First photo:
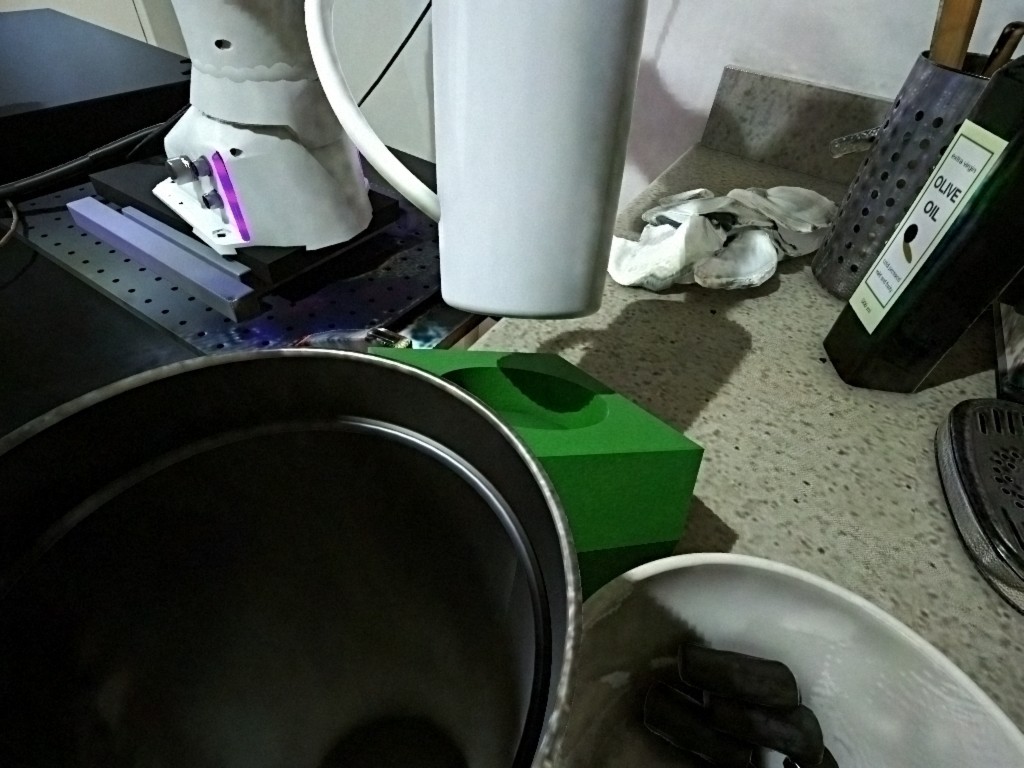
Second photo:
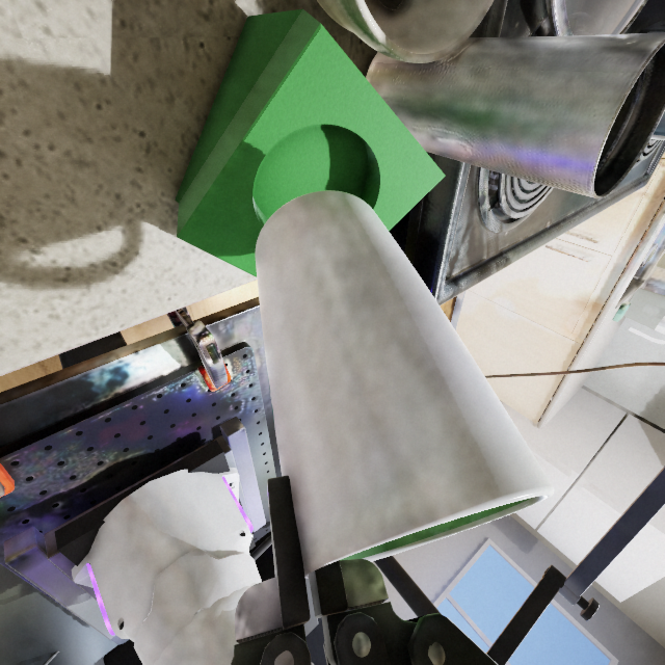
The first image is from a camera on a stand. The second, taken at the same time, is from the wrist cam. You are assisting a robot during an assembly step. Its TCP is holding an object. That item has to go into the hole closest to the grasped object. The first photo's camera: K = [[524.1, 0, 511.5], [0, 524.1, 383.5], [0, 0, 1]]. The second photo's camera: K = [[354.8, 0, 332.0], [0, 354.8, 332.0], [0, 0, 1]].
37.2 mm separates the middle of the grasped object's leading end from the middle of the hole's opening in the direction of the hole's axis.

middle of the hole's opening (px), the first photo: (521, 393)
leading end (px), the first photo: (521, 306)
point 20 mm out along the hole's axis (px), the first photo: (528, 351)
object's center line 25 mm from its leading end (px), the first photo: (524, 250)
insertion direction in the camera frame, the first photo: [-0.14, 0.94, 0.30]
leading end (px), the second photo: (318, 246)
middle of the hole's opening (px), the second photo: (318, 195)
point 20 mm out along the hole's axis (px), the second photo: (326, 212)
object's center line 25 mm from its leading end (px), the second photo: (329, 276)
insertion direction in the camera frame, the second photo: [-0.24, -0.73, 0.64]
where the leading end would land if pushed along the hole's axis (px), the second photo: (305, 212)
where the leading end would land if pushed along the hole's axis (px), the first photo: (510, 384)
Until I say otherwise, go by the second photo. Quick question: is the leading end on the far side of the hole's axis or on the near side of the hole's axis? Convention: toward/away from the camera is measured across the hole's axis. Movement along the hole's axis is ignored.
far side
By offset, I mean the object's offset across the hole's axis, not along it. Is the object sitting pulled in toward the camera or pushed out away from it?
Pushed out away from the camera, 7 mm.
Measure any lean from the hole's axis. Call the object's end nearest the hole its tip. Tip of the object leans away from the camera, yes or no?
No
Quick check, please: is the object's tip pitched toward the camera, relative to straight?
Yes
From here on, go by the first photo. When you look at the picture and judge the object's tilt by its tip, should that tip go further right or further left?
The tip should go further left.
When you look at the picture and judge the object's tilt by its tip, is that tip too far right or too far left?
The tip is too far right.
